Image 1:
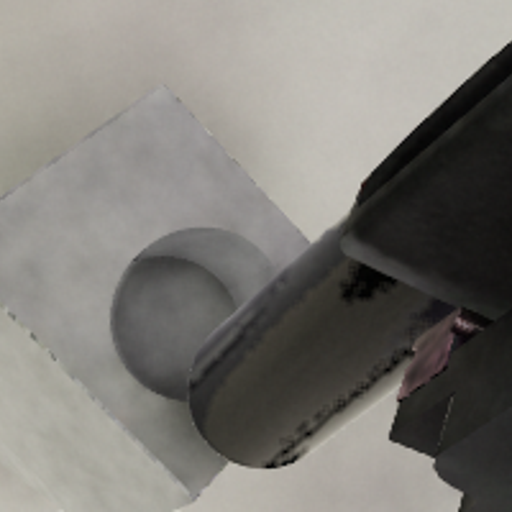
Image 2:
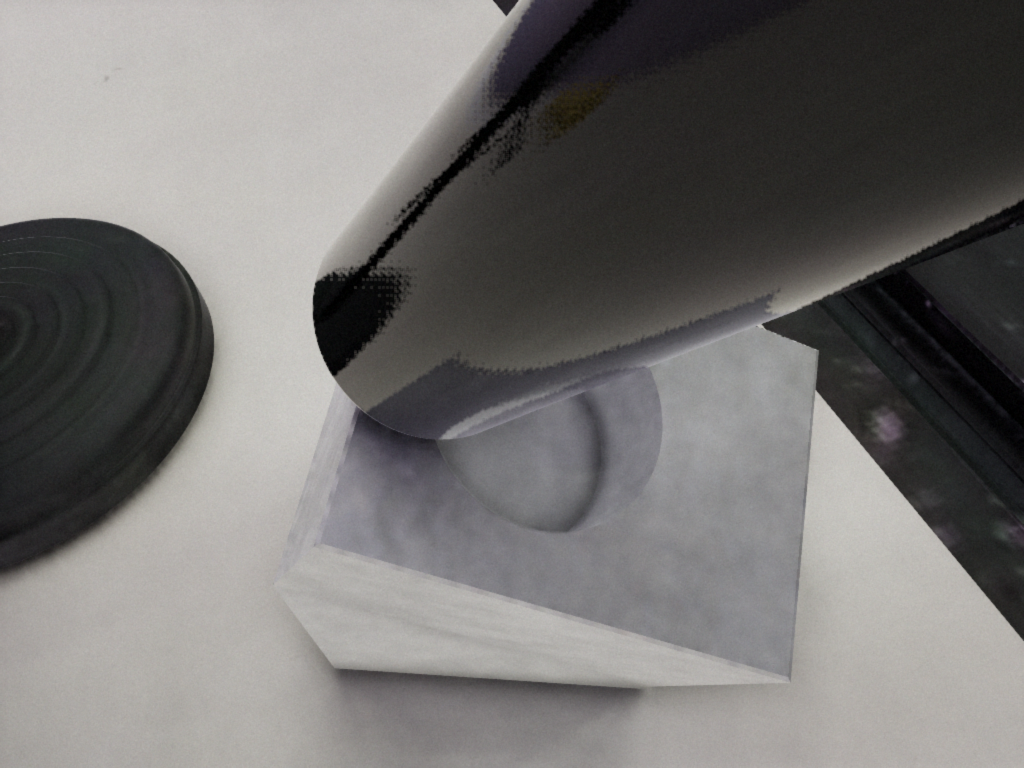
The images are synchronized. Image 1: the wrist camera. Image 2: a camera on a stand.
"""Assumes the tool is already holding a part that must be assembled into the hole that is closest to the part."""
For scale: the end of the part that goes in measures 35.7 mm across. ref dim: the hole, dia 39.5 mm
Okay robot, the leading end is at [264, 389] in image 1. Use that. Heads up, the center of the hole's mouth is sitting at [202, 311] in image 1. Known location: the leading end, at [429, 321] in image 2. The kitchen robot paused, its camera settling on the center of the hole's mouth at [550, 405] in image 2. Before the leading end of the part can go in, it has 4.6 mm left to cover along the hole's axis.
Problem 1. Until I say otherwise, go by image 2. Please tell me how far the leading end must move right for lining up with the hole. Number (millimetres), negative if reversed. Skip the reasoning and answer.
20.9

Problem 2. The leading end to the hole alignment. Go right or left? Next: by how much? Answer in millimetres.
20.9 mm right

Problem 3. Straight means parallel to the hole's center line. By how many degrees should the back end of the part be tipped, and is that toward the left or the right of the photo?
5.1°, toward the left.

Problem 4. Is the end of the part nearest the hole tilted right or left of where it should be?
left

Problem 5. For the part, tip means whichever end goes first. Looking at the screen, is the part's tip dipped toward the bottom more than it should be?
No

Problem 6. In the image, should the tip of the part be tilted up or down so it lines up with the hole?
down

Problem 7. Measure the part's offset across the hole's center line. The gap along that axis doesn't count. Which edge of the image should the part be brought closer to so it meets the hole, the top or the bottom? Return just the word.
bottom

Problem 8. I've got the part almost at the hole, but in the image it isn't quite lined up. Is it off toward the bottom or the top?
top

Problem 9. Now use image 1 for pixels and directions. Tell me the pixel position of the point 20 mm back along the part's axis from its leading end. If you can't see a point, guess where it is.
[306, 355]

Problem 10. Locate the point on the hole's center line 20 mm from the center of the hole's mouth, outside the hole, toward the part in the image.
[244, 285]

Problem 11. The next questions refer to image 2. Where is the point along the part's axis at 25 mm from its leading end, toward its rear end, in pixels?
[501, 268]

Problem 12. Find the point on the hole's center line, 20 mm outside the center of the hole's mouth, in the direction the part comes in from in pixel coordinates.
[607, 363]

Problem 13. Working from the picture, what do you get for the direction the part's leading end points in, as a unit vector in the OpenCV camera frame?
[-0.43, 0.20, 0.88]

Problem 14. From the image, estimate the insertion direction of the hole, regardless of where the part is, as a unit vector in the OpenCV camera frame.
[-0.35, 0.31, 0.89]

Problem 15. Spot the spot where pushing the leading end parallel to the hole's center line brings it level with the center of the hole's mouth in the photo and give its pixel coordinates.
[421, 332]

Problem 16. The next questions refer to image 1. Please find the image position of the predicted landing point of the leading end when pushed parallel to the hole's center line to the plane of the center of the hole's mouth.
[254, 394]

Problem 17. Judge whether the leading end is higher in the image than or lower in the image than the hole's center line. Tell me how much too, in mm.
22.7 mm lower
